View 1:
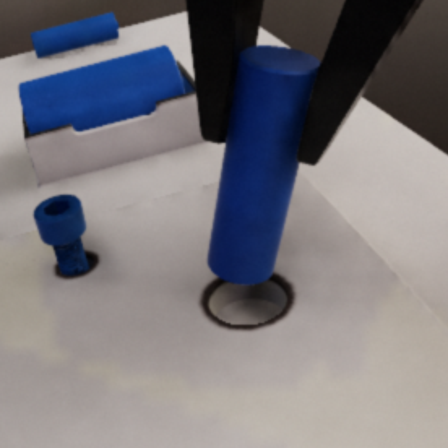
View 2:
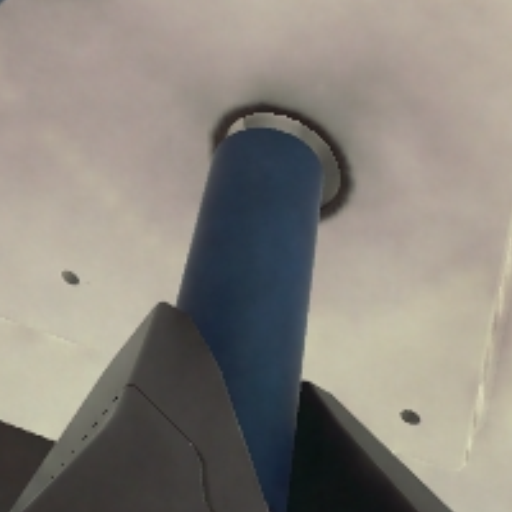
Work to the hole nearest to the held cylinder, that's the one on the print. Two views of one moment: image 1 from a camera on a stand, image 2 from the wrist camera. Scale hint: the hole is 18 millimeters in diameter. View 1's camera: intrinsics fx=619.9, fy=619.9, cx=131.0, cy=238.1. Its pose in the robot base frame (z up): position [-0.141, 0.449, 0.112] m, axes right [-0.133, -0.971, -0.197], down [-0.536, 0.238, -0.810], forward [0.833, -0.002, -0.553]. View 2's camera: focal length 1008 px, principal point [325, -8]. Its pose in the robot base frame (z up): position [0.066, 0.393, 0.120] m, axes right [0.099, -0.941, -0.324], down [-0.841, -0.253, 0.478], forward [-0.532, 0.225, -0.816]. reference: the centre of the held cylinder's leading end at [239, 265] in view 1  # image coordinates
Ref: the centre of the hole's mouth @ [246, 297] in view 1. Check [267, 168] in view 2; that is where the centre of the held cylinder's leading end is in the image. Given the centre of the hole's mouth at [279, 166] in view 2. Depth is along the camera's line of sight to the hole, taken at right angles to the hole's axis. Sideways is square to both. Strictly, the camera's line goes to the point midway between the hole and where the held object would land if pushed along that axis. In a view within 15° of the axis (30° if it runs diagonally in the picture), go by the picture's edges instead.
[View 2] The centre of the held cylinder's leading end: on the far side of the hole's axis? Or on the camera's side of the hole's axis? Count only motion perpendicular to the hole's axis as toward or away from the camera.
Camera's side

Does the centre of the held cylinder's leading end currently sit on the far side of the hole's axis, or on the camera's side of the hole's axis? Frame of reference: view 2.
Camera's side

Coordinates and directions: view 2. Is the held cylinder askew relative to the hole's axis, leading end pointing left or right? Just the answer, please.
Left

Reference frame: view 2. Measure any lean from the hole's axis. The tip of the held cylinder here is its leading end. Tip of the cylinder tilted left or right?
Left
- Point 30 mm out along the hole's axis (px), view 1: [233, 187]
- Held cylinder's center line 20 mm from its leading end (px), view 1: [254, 191]
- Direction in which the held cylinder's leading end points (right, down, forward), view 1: [-0.06, 0.82, 0.57]
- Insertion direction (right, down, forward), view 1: [0.20, 0.81, 0.55]
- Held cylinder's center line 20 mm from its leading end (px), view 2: [246, 286]
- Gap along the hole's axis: 0.0061 m
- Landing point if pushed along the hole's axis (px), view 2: [283, 142]
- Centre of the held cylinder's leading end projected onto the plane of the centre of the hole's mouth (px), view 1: [242, 285]

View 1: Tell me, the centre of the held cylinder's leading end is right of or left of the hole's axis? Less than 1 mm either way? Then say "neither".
neither

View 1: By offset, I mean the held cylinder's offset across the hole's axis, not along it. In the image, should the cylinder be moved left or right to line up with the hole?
Right

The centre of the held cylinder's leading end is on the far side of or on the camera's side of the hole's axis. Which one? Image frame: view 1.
Far side

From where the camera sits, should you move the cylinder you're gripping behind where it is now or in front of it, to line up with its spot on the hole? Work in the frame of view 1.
In front
